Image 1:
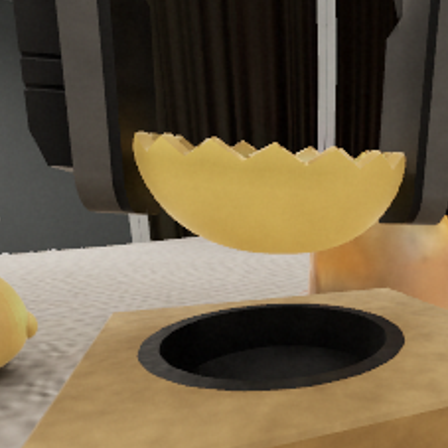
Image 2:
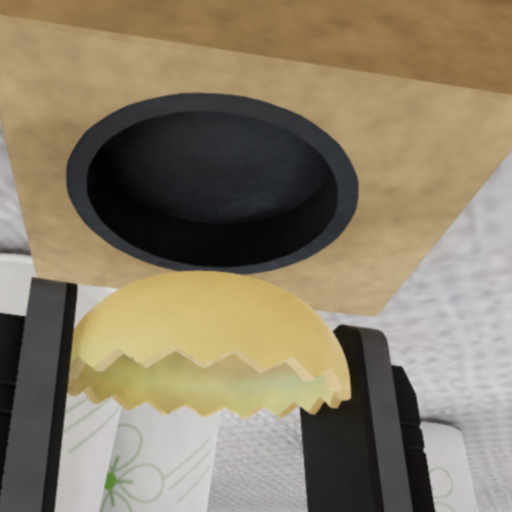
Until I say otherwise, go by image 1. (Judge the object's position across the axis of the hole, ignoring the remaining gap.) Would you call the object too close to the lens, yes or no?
No
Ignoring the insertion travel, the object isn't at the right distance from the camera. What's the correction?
Bring it closer to the camera.
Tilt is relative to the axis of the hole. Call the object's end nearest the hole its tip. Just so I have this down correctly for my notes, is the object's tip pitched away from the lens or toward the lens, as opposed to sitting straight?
Away
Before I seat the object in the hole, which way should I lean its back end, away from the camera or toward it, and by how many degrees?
Away from the camera, by 9 degrees.
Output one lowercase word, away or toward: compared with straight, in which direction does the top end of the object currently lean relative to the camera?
toward
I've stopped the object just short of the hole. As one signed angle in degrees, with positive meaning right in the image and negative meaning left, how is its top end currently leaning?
3°
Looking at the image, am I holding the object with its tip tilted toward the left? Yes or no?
Yes
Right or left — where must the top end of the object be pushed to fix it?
It must be pushed to the left.
